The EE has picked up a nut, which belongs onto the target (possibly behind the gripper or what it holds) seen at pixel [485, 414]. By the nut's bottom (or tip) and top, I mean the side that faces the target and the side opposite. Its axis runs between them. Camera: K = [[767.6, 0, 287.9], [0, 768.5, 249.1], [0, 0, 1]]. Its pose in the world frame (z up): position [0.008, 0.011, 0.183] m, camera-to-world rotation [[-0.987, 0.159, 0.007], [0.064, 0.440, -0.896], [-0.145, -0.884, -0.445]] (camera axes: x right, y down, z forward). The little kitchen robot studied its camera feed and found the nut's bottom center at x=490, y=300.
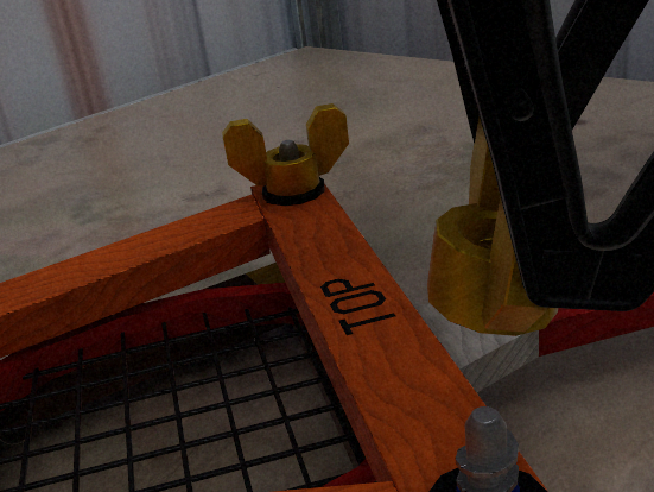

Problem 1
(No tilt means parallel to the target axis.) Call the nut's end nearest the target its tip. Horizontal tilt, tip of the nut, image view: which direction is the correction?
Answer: Right
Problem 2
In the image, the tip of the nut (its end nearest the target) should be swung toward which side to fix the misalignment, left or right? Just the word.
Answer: right
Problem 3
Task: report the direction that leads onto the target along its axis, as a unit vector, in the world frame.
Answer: [0.00, 0.00, -1.00]
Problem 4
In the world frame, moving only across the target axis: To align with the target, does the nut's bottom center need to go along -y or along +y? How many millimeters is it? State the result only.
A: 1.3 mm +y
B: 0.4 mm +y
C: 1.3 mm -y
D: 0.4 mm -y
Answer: C
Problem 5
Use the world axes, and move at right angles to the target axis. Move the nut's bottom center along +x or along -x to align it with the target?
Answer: +x
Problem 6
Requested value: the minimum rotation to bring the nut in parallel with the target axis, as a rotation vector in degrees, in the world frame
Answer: [3, 10, 0]
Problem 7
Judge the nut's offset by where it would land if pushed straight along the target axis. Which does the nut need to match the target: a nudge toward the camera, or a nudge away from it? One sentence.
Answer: It needs a nudge away from the camera.
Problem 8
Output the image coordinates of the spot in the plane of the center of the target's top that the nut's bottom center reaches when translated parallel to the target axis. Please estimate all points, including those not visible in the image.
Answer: x=493, y=417
